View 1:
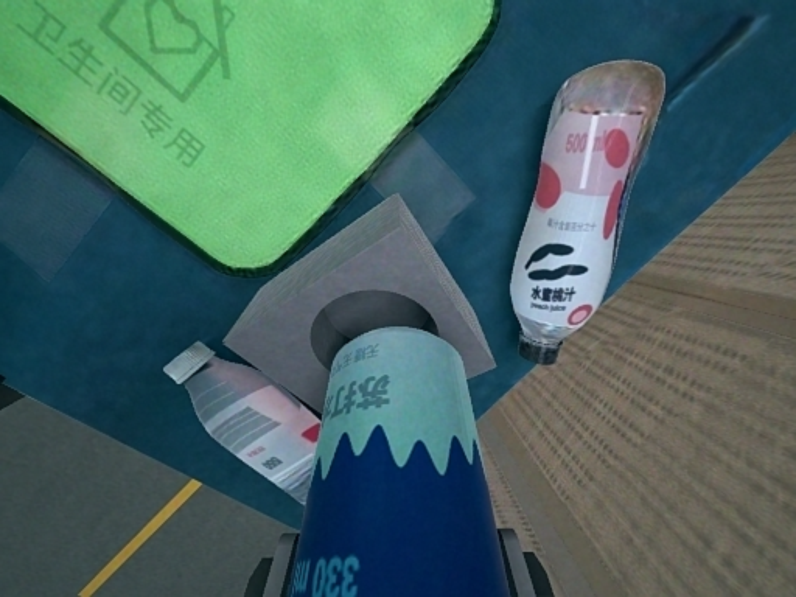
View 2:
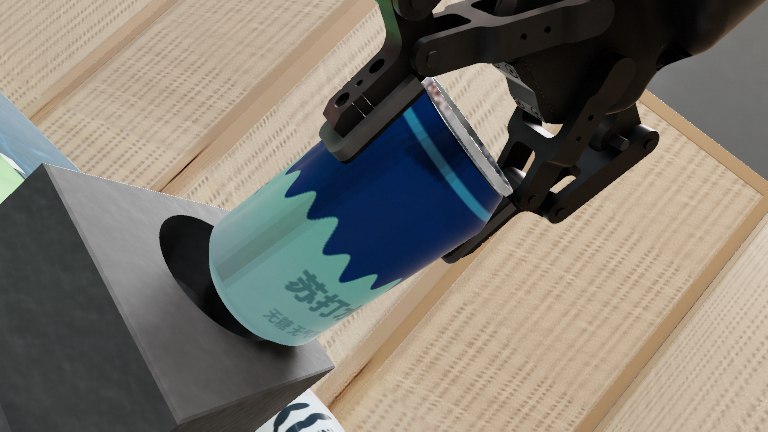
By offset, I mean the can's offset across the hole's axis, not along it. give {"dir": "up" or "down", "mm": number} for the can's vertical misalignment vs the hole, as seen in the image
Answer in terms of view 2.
{"dir": "down", "mm": 12.8}
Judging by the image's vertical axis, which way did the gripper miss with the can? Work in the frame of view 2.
Down
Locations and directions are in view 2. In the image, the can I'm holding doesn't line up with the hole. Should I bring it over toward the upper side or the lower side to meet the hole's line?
upper
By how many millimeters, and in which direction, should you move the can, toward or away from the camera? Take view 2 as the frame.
2.1 mm toward the camera
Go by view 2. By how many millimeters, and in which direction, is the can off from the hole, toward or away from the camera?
2.1 mm away from the camera
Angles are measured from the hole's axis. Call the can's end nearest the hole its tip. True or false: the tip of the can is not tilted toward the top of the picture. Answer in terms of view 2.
False
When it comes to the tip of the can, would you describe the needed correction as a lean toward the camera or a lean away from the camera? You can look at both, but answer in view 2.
Toward
